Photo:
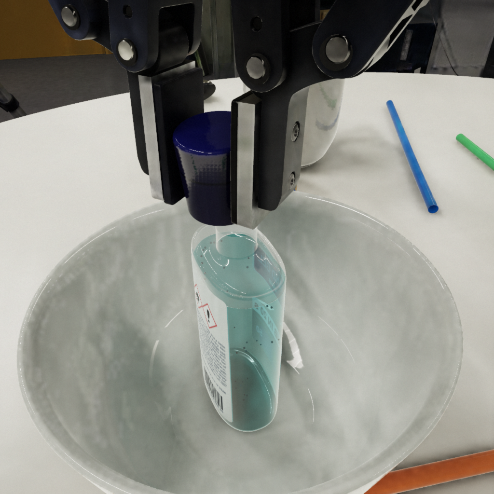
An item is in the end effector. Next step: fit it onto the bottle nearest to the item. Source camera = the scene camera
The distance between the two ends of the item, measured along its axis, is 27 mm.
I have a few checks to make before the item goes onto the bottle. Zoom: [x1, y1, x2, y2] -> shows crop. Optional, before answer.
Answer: [80, 70, 340, 330]
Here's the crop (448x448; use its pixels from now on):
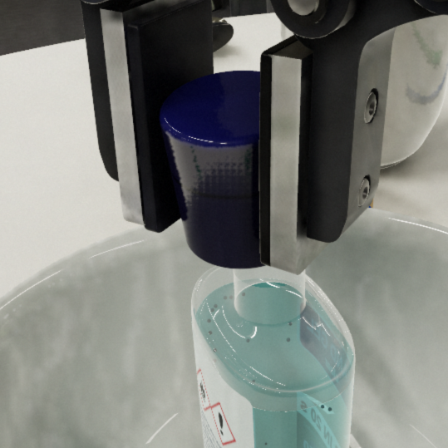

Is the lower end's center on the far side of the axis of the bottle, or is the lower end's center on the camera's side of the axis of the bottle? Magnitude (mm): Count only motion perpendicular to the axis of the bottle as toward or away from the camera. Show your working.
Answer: Lower end at x=248, y=228, bottle at x=268, y=302
Gap along the axis ≈ 22.5 mm
Pushed straight on, it lands at x=252, y=321
Its miss has a component of 18.5 px towards the camera
Scale that way ≈ 2.88 px/mm
Offset = 18.5 / 2.88 = 6.4 mm
Answer: camera's side, 6.4 mm

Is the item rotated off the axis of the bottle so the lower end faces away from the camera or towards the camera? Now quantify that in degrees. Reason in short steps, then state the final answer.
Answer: If it were straight, the item would be seen about 59° from end-on
It's seen about 52° from end-on
Its rear end leans 59 - 52 = 7° towards the camera, so its lower end points away from the camera
Answer: away, 7 degrees

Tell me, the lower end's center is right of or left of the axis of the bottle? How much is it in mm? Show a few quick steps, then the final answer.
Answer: Lower end at x=248, y=228, bottle at x=268, y=302
Gap along the axis ≈ 22.5 mm
Pushed straight on, it lands at x=252, y=321
Its miss has a component of 17.4 px left
Scale that way ≈ 4.72 px/mm
Offset = 17.4 / 4.72 = 3.7 mm
Answer: left, 3.7 mm

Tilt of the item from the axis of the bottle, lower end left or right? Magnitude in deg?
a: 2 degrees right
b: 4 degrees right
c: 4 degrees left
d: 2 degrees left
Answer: b

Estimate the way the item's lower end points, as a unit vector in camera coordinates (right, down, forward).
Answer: [0.07, 0.72, 0.69]

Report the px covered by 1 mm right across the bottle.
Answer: 4.6

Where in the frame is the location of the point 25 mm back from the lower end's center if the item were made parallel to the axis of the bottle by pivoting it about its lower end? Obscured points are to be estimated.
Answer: x=242, y=102

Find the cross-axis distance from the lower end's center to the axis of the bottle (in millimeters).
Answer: 7.4 mm
